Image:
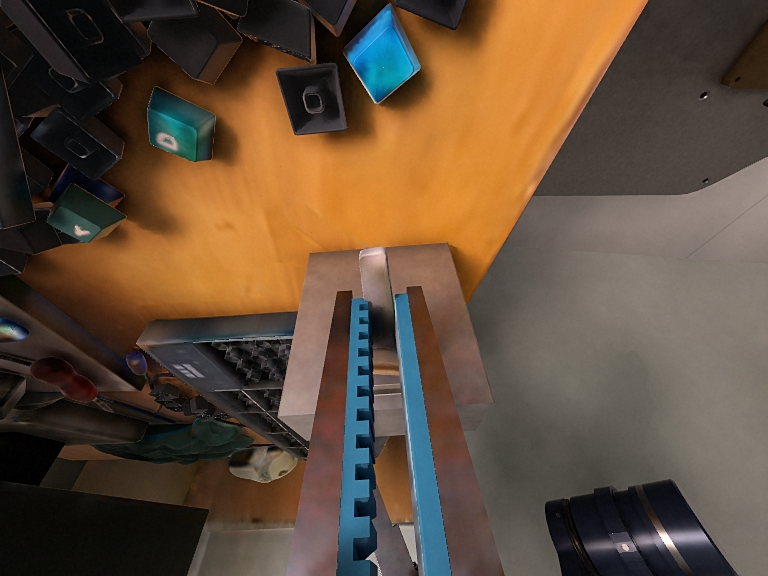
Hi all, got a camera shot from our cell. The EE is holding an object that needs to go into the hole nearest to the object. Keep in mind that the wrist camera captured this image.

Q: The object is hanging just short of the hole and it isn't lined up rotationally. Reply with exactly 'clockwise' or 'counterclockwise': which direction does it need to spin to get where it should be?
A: counterclockwise
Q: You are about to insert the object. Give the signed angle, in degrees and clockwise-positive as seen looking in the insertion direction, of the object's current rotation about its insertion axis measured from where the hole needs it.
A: +6°
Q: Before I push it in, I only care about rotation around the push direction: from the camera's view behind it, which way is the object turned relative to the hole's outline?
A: Clockwise
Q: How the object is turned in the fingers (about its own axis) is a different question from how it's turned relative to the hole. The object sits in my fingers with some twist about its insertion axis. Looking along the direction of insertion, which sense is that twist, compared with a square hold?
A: Clockwise
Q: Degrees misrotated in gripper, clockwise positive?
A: +6°
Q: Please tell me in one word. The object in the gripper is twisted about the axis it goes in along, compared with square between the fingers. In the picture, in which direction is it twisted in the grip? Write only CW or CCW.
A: CW
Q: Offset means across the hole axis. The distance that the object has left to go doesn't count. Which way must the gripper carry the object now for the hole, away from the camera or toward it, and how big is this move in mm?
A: Toward the camera, 5.3 mm.
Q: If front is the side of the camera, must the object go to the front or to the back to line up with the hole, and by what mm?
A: To the front, 5.3 mm.
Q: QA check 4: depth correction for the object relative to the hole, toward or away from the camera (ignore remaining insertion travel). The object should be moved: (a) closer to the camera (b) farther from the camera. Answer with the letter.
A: a
